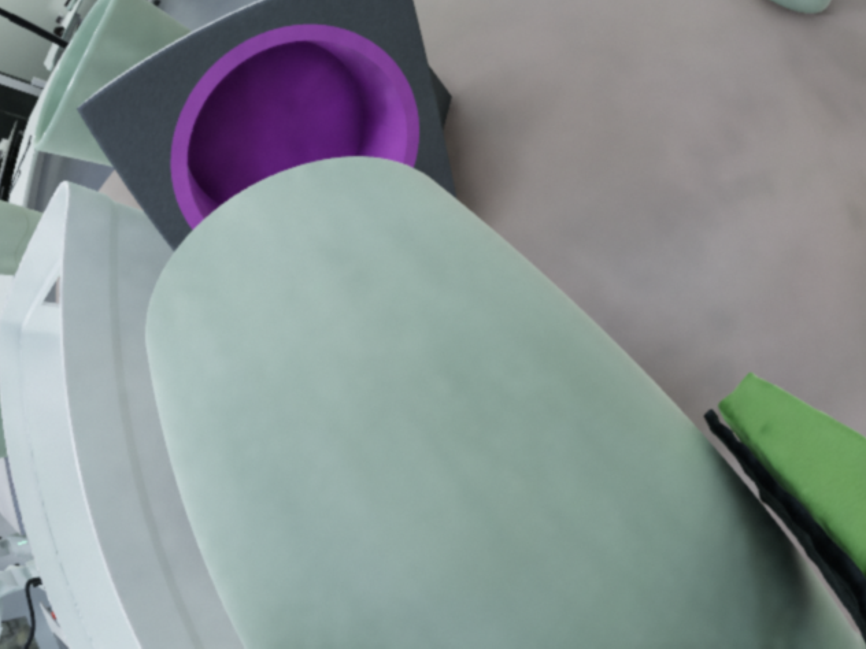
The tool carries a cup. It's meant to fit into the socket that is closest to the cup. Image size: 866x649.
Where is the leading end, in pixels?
(310, 300)

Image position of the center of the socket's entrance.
(304, 156)

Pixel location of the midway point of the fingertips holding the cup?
(544, 568)

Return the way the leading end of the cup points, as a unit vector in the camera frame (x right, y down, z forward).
[-0.56, -0.73, 0.40]

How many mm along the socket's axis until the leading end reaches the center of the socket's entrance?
57 mm

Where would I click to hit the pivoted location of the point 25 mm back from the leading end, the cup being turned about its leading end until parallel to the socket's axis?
(365, 389)

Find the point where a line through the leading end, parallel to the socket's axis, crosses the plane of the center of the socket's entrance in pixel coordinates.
(251, 196)

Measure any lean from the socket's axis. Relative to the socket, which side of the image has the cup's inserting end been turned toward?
Left

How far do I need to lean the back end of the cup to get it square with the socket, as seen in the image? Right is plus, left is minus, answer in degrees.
-3°

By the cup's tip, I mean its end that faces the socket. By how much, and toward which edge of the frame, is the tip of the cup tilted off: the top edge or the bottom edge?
14° toward the top edge

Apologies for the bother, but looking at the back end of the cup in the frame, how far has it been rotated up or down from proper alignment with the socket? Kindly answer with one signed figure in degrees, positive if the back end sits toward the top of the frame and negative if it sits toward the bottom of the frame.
-14°

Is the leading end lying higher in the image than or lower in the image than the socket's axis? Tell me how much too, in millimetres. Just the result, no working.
7 mm lower
